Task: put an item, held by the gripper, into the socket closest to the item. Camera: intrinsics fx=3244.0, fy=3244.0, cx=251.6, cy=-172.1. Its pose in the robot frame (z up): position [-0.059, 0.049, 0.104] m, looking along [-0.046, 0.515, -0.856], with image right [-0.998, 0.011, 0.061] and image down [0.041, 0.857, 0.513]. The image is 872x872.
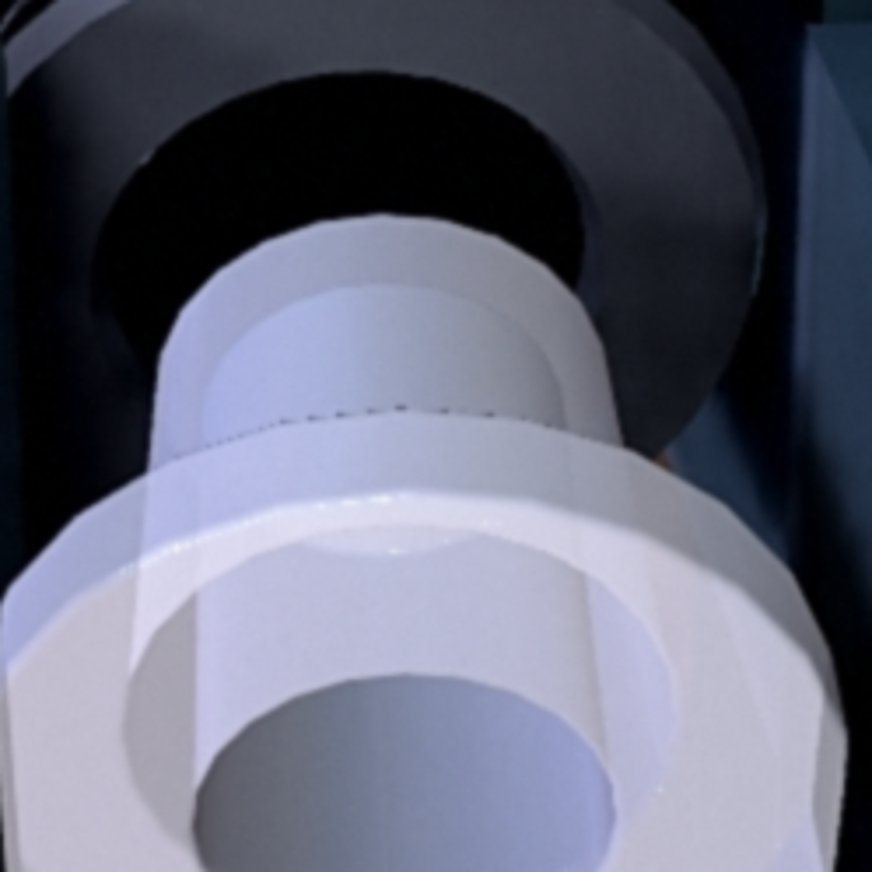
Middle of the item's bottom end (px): (381, 388)
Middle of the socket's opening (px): (348, 282)
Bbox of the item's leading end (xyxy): [152, 208, 609, 556]
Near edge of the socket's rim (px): (320, 83)
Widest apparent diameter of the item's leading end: 457 px
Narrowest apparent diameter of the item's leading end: 346 px
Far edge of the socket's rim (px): (375, 466)
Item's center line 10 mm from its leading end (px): (399, 732)
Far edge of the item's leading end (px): (404, 554)
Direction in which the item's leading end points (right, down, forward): [0.00, -0.52, 0.85]
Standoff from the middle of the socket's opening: 1.7 mm
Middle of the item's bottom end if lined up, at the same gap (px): (355, 330)
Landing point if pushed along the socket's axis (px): (374, 340)
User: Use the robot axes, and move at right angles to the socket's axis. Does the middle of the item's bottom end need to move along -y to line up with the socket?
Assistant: Yes
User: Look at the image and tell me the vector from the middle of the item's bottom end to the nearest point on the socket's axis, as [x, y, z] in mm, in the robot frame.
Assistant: [0.6, -1.7, 0.0]
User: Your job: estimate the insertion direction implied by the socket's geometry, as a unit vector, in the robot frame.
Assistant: [0.00, 0.00, -1.00]
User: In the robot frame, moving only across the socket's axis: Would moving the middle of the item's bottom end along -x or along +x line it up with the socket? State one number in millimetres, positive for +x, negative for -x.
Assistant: 0.6
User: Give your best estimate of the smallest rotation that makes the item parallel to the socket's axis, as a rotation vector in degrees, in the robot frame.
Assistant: [1, -3, 0]
